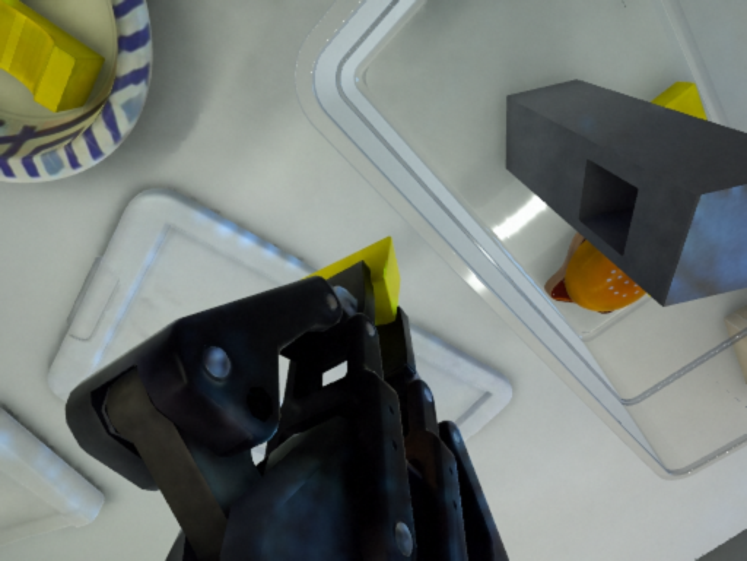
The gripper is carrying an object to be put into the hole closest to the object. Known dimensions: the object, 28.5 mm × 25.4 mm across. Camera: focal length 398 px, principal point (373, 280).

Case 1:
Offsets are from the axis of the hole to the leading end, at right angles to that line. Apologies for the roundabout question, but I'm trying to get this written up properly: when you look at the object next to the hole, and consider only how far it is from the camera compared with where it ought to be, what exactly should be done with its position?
Move it closer to the camera

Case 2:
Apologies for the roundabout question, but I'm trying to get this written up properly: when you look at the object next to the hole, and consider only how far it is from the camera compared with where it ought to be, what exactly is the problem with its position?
It's too far from the camera

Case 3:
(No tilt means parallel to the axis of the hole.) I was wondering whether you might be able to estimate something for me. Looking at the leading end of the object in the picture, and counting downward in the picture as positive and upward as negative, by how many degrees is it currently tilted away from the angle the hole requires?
+8.1°

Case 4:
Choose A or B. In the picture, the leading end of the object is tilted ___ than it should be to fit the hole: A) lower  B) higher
A

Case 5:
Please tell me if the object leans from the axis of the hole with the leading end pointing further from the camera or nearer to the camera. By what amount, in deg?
nearer, 13.3°

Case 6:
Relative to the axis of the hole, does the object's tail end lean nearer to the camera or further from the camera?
further

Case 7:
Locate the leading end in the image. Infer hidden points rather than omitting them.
(393, 279)

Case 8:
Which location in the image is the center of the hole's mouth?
(604, 206)

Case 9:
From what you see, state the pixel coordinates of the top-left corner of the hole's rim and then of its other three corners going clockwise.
(587, 158), (638, 188), (623, 256), (578, 219)

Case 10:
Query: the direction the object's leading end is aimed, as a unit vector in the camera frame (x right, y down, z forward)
[0.97, -0.08, -0.23]

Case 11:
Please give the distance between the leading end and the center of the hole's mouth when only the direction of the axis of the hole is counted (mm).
91.3 mm

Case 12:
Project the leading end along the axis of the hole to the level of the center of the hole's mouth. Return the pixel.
(605, 229)

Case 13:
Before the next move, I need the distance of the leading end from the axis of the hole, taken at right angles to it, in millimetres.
10.0 mm
